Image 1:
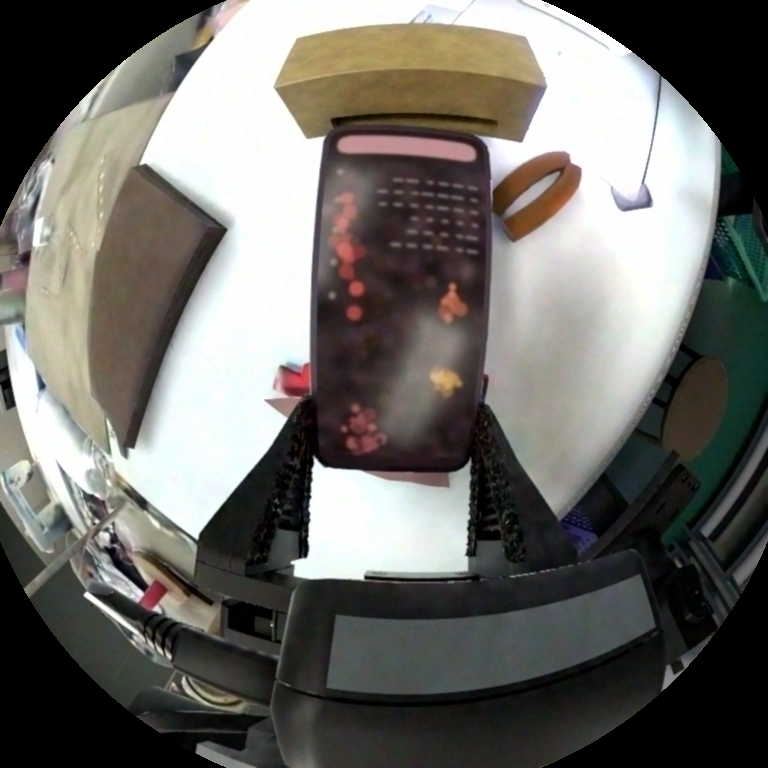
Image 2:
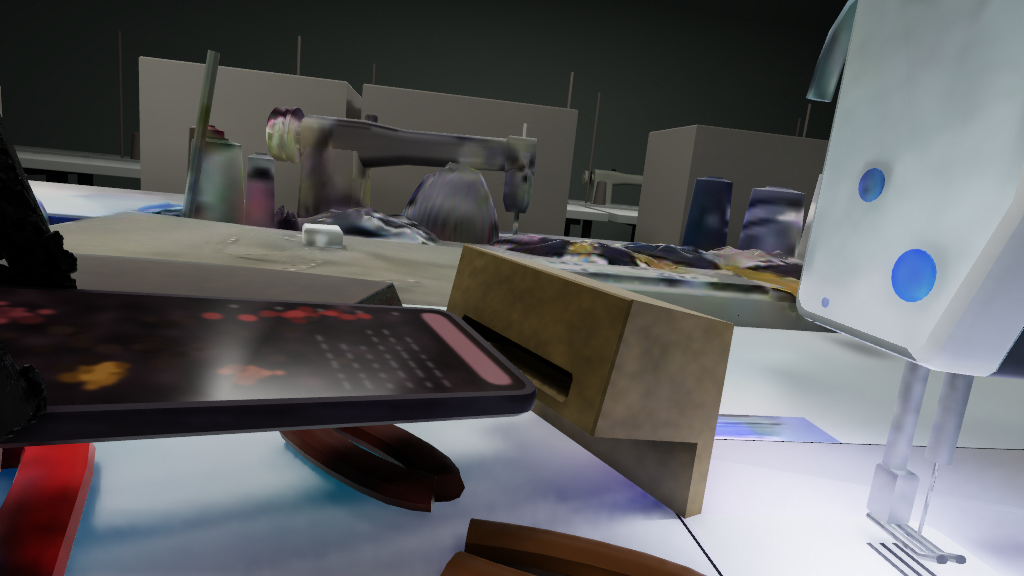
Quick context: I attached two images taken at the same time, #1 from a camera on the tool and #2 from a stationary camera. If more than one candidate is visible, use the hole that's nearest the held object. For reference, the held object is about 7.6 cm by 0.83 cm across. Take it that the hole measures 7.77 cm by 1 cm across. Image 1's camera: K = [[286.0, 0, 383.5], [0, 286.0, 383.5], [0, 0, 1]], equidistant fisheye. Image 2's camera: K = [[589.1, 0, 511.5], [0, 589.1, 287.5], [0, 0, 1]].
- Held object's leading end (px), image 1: x=407, y=128
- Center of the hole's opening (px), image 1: x=413, y=119
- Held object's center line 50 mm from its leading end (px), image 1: x=404, y=220
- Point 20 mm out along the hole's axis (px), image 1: x=412, y=148
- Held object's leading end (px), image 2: x=491, y=355
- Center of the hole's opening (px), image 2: x=506, y=352
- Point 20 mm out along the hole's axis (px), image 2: x=460, y=345
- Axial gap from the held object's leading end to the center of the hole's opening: 4.4 mm
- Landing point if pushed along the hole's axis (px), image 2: x=501, y=356
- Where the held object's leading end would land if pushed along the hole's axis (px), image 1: x=407, y=122
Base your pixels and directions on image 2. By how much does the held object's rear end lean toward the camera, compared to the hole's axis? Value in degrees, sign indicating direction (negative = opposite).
-1.3
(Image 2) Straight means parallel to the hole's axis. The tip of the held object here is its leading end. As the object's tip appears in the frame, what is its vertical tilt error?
Tip tilted up
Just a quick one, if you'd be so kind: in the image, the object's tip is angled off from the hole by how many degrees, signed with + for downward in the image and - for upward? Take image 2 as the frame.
-6.6°
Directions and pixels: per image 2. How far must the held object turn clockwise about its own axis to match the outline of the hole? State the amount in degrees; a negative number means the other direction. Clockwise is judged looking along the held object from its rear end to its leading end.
-7.3
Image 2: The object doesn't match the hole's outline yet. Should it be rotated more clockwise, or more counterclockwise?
It should be rotated more counterclockwise.
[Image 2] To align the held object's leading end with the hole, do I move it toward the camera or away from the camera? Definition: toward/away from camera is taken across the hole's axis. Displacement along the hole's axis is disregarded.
Toward
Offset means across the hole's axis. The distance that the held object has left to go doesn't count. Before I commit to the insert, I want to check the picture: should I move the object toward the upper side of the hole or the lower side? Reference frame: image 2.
Move it toward the upper side in the picture.
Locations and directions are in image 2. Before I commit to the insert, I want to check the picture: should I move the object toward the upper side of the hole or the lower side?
Move it toward the upper side in the picture.
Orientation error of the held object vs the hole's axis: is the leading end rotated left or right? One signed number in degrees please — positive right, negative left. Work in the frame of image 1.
-0.7
